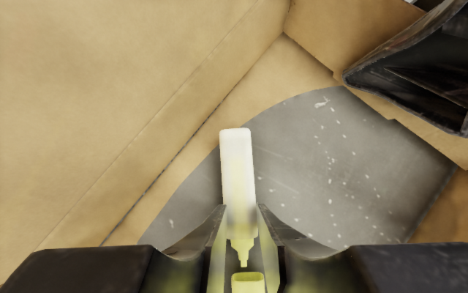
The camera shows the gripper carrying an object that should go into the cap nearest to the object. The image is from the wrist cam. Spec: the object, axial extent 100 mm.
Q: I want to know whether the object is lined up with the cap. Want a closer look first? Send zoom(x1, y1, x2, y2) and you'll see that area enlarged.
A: zoom(190, 193, 290, 293)
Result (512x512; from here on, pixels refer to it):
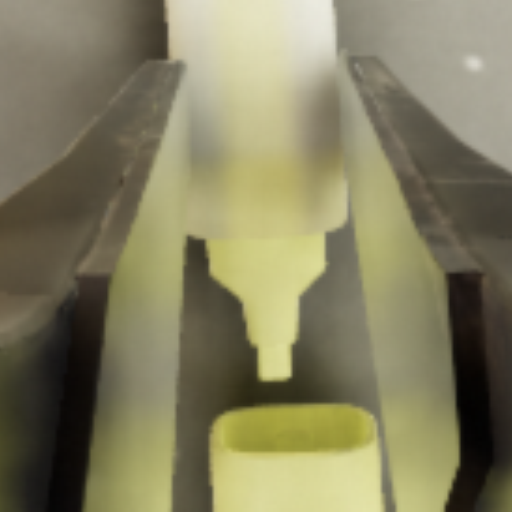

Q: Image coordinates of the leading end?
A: (275, 376)

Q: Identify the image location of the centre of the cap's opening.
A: (293, 429)

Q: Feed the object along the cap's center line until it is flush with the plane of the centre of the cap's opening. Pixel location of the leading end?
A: (279, 437)

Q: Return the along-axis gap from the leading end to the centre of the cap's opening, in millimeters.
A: 7.9

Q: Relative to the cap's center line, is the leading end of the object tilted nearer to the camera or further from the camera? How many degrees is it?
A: 9° further

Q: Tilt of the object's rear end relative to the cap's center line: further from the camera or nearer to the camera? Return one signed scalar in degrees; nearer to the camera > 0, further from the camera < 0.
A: 9

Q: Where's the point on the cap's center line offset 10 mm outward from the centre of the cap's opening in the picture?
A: (288, 353)

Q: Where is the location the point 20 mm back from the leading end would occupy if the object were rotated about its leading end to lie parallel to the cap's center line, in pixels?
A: (266, 227)

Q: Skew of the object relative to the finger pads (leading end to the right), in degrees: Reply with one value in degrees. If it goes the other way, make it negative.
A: 1

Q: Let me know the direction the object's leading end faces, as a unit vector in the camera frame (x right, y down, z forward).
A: [0.07, 1.00, -0.01]
